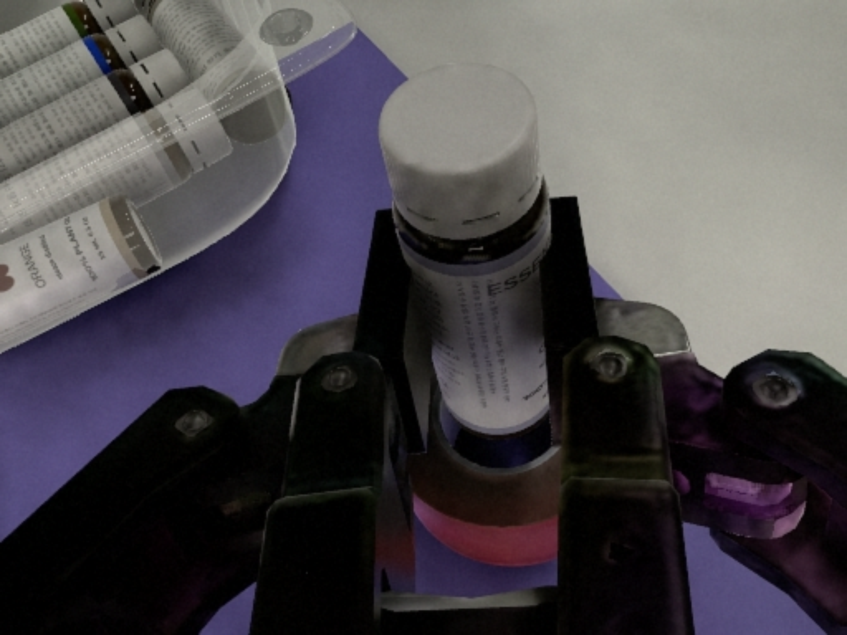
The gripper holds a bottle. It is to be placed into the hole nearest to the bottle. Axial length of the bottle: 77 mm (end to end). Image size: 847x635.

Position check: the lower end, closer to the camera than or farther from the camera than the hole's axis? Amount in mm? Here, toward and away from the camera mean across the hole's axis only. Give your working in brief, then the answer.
Lower end at (500, 391), hole at (503, 407)
Gap along the axis ≈ 1.5 mm
Pushed straight in, it lands at (500, 394)
Its miss has a component of 12.6 px farther from the camera
Scale that way ≈ 4.31 px/mm
Offset = 12.6 / 4.31 = 2.9 mm
Final answer: Farther, 2.9 mm

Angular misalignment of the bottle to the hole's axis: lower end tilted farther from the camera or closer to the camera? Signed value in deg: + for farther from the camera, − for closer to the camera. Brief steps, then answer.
If it were straight, the bottle would be seen about 28° from end-on
It's seen about 29° from end-on
Its back end leans 29 - 28 = 1° farther from the camera, so its lower end points closer to the camera
Final answer: -1

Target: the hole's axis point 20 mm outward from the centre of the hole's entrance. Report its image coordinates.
(495, 358)

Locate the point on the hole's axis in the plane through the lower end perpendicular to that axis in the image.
(503, 403)

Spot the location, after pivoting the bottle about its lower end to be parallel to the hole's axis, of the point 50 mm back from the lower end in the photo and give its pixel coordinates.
(476, 242)
